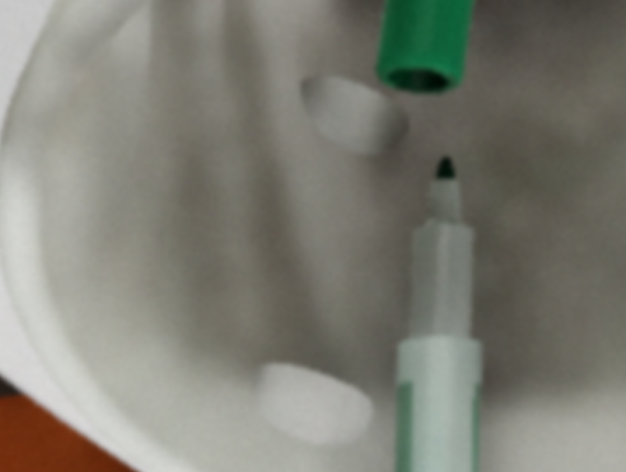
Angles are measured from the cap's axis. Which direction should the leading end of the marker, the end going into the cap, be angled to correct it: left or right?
right
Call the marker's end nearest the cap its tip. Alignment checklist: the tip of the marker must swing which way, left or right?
right
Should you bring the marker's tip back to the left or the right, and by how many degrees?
The right, 6°
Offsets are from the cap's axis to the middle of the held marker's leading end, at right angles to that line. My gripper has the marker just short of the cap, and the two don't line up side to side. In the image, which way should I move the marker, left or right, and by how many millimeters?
Left, 4 mm
